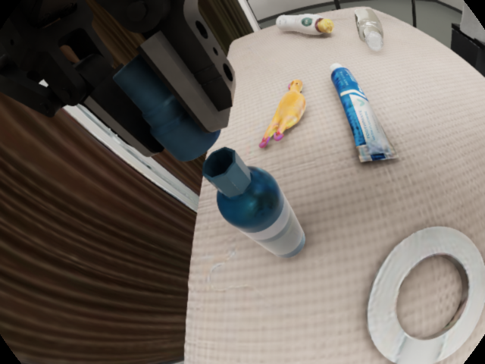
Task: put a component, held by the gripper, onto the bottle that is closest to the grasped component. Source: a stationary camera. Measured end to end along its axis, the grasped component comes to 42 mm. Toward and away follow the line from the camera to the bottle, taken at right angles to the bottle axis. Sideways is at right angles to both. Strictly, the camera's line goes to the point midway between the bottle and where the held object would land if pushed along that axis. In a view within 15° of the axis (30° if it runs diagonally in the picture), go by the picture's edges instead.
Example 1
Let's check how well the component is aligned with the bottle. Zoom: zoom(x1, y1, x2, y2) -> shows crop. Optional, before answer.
zoom(90, 20, 310, 240)
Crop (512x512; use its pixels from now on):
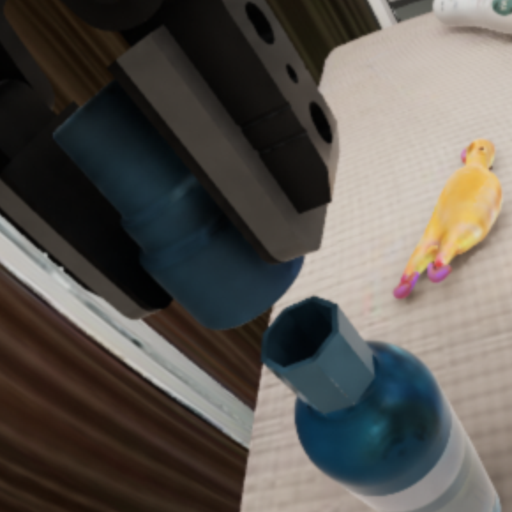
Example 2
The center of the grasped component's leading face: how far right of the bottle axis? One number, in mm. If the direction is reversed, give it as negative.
0
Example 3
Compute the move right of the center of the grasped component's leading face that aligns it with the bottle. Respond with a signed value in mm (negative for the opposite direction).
0
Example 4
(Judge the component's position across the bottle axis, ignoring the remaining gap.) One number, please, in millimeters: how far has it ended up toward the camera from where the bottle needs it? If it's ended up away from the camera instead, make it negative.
-1 mm
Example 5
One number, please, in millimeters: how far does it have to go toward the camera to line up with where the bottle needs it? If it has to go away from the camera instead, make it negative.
+1 mm
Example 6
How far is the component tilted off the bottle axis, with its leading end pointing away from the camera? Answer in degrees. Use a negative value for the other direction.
-1.9
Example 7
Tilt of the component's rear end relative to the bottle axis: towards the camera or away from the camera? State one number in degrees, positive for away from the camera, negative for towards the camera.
1.9
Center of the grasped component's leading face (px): (249, 278)
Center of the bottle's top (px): (297, 332)
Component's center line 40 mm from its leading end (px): (99, 104)
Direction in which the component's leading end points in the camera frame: [0.43, 0.53, 0.73]
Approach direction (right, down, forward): [0.42, 0.51, 0.75]
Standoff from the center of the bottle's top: 16 mm
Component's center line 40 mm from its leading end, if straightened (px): (98, 105)
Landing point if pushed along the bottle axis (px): (294, 329)
